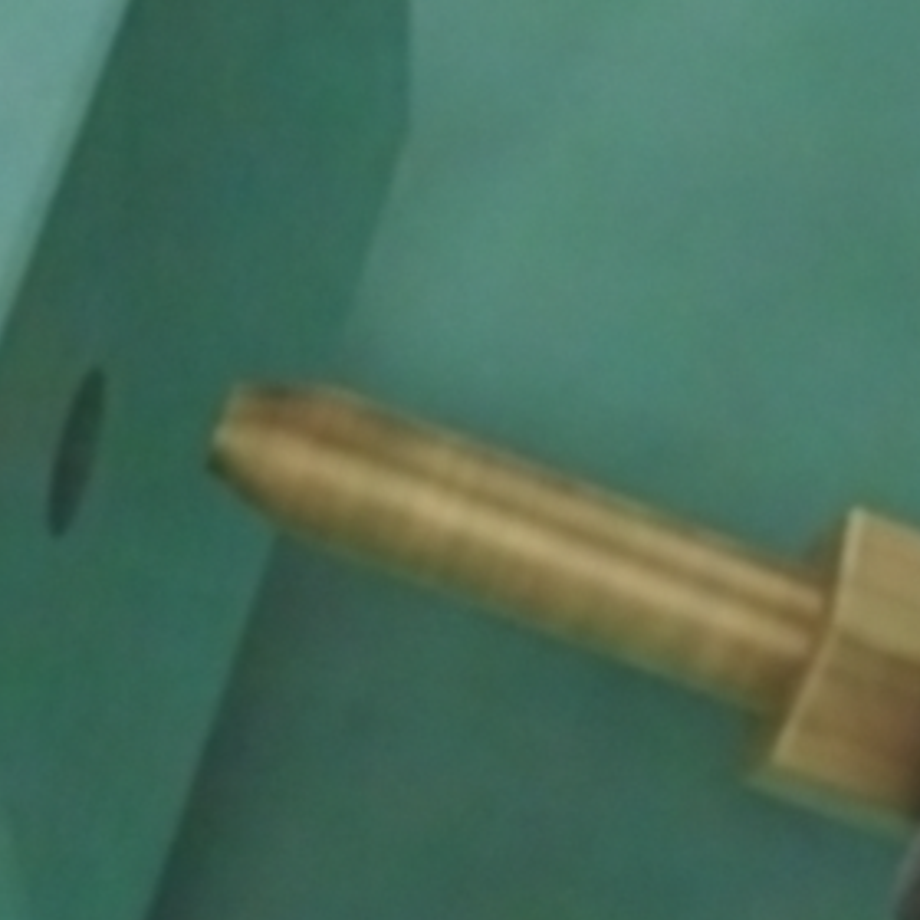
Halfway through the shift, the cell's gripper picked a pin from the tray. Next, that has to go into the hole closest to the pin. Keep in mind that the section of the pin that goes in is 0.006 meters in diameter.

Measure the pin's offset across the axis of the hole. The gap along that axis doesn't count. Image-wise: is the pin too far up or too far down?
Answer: Too far up

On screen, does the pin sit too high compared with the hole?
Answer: Yes

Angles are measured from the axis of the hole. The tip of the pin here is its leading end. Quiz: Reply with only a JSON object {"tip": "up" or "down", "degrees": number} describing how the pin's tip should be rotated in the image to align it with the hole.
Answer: {"tip": "down", "degrees": 7}

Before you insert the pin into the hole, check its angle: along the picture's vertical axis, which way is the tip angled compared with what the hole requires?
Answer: Up

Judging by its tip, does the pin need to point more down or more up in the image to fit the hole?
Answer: down

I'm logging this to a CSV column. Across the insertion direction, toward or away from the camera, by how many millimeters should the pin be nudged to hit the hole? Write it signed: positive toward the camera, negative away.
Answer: 1.6

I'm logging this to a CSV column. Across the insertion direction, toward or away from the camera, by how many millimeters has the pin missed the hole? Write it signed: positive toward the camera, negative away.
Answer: -1.6

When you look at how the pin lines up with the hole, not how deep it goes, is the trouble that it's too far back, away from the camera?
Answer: Yes

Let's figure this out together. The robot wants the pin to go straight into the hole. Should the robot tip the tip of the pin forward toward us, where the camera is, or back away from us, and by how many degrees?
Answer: Back away from us, 12 degrees.

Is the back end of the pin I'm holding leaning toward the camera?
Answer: No.
